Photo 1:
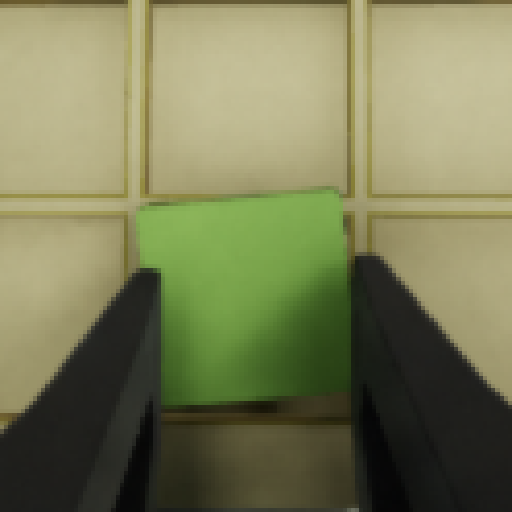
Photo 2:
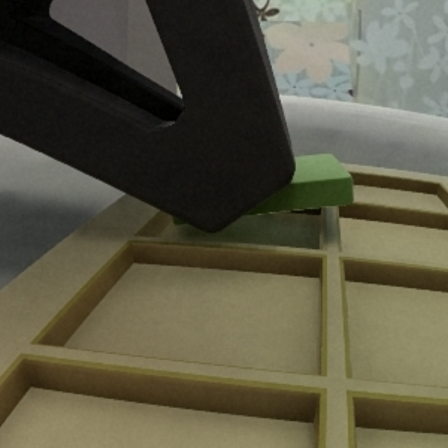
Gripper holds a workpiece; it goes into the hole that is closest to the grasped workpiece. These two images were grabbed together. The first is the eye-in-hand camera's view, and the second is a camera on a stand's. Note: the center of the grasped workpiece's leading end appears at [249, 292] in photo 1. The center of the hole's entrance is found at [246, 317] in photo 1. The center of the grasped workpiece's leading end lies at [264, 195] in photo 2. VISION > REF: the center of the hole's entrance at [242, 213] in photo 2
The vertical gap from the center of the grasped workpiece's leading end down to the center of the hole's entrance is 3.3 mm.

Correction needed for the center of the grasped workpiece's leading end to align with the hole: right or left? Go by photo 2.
Left

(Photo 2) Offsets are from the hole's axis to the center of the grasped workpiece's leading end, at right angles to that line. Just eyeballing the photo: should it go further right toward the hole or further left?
It should go further left.

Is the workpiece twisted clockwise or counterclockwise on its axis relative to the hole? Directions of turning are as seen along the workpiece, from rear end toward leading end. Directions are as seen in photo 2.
Counterclockwise

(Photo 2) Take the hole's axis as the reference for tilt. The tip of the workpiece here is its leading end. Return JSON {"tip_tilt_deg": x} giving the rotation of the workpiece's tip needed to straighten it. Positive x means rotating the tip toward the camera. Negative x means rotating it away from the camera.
{"tip_tilt_deg": -2.9}

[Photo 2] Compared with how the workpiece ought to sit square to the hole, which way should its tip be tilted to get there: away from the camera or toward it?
Away from the camera

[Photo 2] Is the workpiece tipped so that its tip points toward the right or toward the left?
Its tip points toward the right.

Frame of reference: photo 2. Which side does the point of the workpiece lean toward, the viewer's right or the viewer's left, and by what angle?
The viewer's right, 10.2°
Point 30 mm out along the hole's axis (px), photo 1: [234, 349]
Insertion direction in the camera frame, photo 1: [0.03, 0.10, 1.00]
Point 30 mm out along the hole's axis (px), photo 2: [249, 24]
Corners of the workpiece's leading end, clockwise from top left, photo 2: [197, 190], [334, 173], [355, 204], [171, 227]
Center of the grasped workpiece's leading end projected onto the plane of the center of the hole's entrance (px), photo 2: [263, 215]
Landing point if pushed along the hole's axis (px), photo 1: [250, 290]

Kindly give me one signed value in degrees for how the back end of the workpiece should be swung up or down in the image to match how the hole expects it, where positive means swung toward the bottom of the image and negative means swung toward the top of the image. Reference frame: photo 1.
-10.4°

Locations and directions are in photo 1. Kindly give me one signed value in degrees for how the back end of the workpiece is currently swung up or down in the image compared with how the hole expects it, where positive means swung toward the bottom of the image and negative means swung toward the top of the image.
+10.4°
